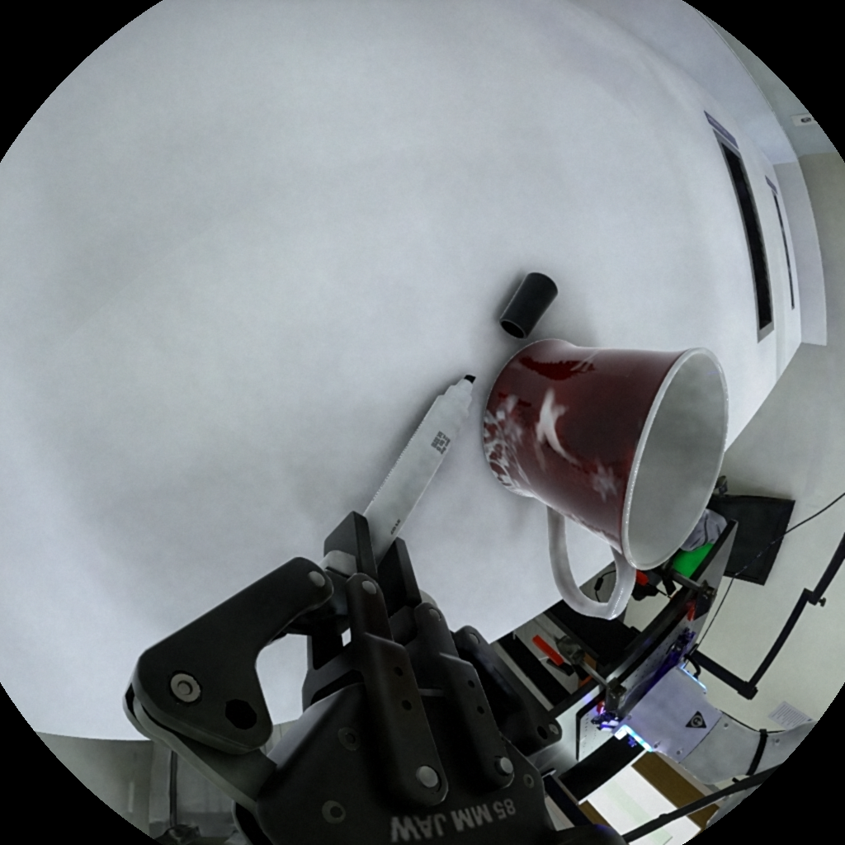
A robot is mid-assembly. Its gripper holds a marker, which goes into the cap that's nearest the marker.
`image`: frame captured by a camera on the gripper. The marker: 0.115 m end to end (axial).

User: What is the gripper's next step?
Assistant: Swing the marker's rear end 4° to the left and 15° further from the camera, pivoting on its leading end. Shift the marker 0.35 cm to the right and 0.44 cm nearer to the camera. Then guide it straight in.
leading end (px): [472, 375]
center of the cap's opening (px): [512, 329]
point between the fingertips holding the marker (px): [363, 541]
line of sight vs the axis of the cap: 66°

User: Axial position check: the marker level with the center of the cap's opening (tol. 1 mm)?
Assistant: no
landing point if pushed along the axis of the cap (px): [505, 328]
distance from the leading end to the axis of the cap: 0.57 cm
